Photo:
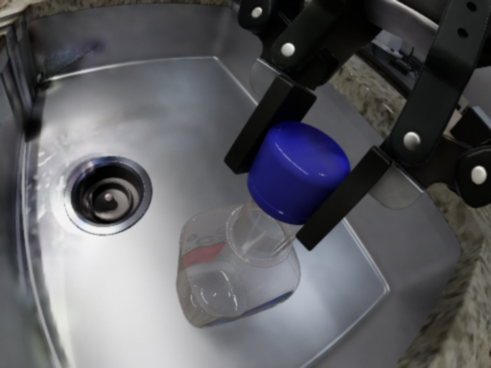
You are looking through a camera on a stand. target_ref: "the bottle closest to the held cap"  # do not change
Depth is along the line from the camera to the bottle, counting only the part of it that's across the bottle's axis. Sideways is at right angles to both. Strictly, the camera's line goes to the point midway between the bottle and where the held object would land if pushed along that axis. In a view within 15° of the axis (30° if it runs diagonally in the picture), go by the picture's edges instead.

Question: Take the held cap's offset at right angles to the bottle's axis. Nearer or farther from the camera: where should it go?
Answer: nearer
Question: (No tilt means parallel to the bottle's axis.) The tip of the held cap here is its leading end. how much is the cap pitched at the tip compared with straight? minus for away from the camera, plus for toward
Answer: +6°
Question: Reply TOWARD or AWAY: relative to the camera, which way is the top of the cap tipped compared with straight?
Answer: AWAY
